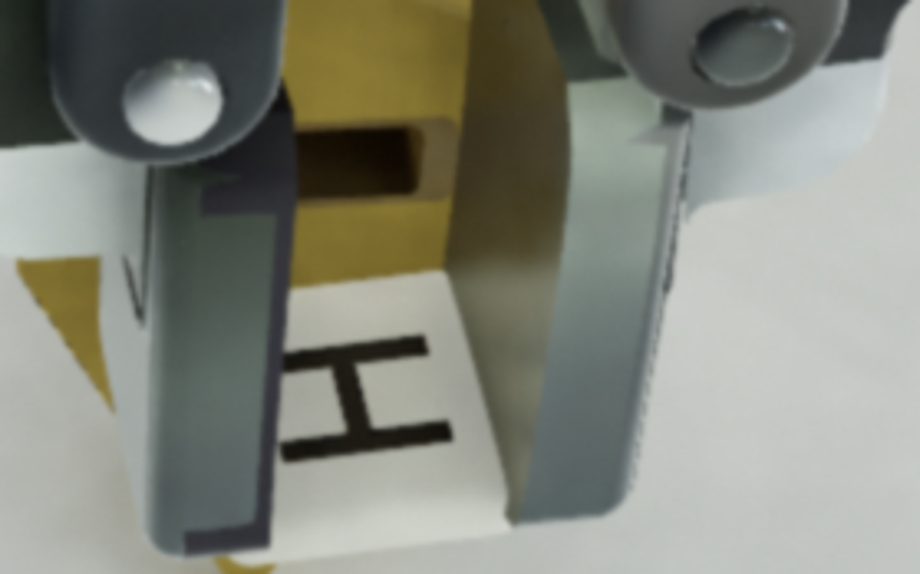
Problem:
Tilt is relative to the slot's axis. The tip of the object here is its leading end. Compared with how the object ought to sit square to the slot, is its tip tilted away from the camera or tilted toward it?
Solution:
Toward it
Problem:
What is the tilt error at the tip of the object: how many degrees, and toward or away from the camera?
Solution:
3.9° toward the camera
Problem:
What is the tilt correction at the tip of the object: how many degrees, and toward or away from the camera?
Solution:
3.9° away from the camera
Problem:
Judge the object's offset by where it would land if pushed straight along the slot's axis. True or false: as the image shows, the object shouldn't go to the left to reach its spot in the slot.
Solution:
False
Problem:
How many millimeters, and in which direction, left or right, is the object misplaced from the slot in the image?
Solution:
1.6 mm, right
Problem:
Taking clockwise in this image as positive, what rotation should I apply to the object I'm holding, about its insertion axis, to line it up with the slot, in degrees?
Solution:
+1.9°
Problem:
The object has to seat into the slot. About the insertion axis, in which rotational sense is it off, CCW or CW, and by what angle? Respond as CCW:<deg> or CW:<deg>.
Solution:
CCW:1.9
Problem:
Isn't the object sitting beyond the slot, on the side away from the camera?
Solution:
No
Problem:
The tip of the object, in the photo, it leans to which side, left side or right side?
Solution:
left
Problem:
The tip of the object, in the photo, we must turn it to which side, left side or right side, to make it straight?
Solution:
right
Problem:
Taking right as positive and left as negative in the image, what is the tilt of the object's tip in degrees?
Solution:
-4.1°
